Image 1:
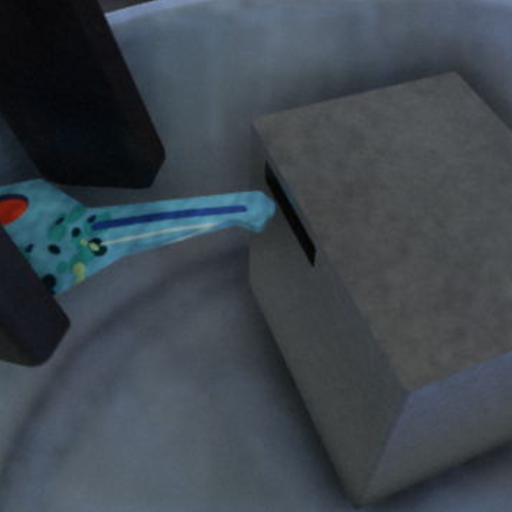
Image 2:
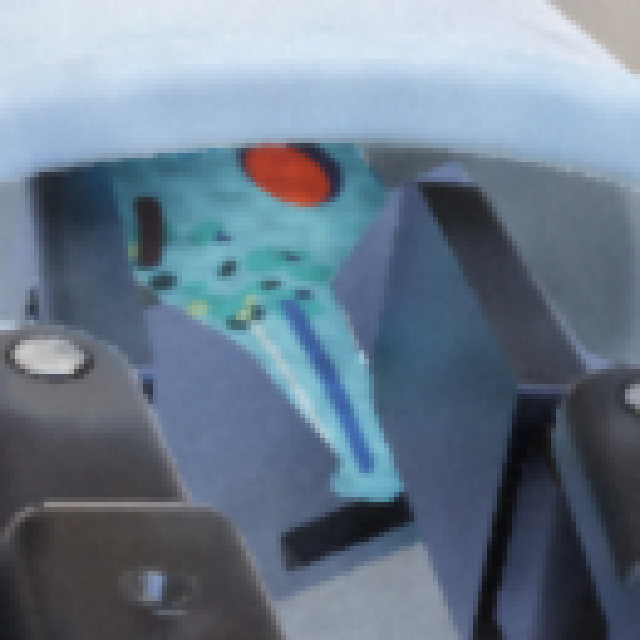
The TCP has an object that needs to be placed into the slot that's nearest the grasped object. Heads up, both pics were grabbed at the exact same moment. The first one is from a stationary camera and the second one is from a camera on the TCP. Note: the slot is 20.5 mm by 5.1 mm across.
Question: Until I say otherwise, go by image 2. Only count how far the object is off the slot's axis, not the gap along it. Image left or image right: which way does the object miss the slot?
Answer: Image right
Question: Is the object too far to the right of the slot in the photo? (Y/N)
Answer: Y
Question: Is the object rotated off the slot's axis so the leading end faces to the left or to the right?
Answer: Left
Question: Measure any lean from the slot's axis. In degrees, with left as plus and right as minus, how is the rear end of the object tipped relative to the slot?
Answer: -6°
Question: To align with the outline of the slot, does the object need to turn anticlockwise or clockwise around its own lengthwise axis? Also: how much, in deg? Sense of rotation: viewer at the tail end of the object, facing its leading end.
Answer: Anticlockwise, 1°
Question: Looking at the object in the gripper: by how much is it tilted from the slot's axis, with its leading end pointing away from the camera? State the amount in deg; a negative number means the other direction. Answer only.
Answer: +4
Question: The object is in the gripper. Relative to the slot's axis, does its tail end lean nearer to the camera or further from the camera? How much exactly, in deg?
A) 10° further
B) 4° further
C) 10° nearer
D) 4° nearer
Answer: D
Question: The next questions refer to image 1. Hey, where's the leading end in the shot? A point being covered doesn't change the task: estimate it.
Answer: (275, 204)
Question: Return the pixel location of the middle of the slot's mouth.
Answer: (288, 211)
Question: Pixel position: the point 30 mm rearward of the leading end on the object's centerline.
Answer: (85, 235)
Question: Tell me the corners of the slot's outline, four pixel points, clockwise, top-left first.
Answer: (265, 158), (316, 248), (313, 268), (264, 179)
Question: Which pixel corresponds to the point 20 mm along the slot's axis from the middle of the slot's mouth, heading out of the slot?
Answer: (168, 245)
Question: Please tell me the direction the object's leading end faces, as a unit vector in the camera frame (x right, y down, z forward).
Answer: [0.95, -0.17, 0.25]
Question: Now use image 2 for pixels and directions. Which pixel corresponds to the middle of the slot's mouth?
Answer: (376, 514)
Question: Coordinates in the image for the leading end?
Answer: (390, 495)
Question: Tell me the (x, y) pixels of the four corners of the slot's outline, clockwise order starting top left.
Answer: (278, 535), (468, 453), (479, 493), (284, 575)
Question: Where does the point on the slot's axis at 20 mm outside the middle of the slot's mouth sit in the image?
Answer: (274, 388)
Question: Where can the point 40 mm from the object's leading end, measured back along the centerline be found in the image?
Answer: (226, 209)
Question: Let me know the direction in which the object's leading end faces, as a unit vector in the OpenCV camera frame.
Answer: [0.46, 0.71, 0.53]
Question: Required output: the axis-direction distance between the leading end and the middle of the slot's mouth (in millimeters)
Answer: 1.4 mm
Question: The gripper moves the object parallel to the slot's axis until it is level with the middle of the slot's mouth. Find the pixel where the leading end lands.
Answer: (397, 503)
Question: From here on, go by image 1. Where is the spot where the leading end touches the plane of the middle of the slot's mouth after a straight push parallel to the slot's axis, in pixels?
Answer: (283, 202)
